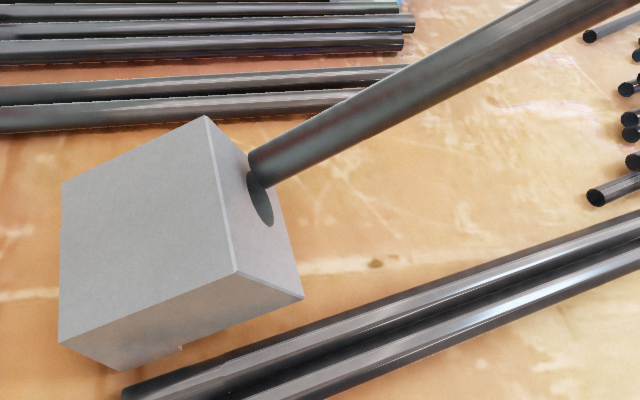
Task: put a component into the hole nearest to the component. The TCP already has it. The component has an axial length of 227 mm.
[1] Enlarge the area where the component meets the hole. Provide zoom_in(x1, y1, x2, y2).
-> zoom_in(180, 30, 410, 260)
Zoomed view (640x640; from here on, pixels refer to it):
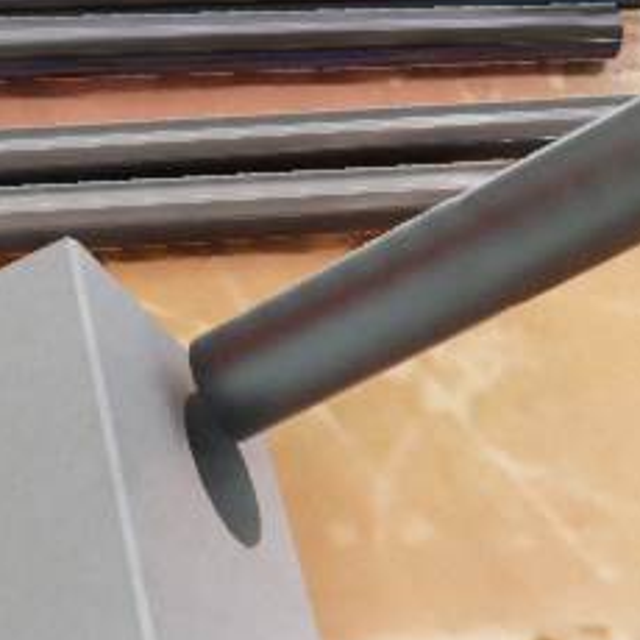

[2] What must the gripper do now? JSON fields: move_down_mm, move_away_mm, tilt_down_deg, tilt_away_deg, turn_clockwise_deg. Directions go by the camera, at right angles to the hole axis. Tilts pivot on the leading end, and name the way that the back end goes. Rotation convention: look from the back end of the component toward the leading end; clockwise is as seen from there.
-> {"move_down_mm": 7.3, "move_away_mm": 4.9, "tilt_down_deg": 3, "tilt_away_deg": 6, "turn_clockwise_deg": 0}

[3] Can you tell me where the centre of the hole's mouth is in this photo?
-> (224, 469)

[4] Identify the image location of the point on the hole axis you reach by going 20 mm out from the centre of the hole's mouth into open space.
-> (405, 392)

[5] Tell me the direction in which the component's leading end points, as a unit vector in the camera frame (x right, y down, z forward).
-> [-0.87, 0.41, 0.26]

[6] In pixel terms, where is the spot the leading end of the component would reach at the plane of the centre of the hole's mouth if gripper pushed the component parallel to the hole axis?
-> (179, 407)

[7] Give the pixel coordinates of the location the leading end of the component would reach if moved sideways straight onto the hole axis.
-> (262, 452)
